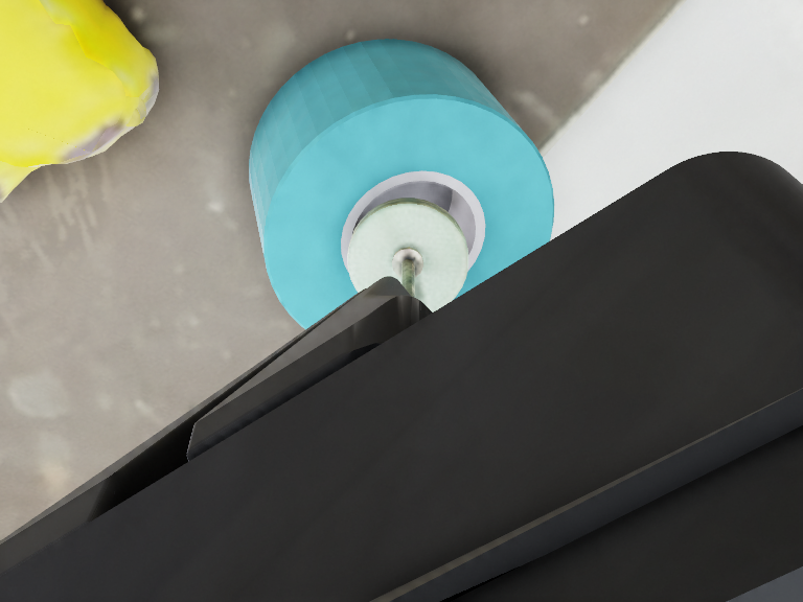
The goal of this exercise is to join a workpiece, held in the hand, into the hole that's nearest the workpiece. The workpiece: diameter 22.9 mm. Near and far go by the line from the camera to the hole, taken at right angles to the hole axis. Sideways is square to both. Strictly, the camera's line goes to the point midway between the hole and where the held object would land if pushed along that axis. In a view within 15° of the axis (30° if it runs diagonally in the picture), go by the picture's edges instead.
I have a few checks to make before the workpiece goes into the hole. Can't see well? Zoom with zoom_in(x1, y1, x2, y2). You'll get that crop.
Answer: zoom_in(210, 120, 510, 420)
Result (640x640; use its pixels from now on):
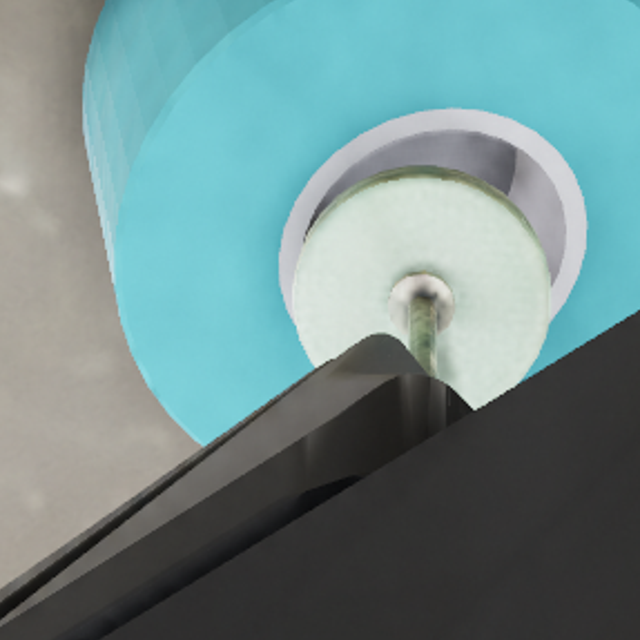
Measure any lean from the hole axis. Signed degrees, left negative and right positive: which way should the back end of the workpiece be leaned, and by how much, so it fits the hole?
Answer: +8°
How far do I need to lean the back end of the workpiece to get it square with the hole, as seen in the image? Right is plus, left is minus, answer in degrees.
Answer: 8°
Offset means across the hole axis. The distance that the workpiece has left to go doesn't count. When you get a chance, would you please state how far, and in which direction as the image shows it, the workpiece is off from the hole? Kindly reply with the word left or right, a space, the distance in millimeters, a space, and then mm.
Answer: left 2.4 mm
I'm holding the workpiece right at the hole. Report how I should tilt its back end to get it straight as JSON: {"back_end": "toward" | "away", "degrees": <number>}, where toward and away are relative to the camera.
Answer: {"back_end": "away", "degrees": 20}
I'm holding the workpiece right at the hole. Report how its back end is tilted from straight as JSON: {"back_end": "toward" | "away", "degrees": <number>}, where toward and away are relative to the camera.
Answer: {"back_end": "toward", "degrees": 20}
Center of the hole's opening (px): [435, 253]
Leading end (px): [423, 288]
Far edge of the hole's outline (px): [481, 353]
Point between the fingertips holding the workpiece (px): [399, 414]
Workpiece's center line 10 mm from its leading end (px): [419, 320]
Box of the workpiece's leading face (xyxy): [296, 163, 549, 407]
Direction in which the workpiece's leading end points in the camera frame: [0.04, -0.33, 0.94]
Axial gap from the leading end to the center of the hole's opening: 4.5 mm
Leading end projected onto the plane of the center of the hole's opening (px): [411, 263]
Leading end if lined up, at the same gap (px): [447, 278]
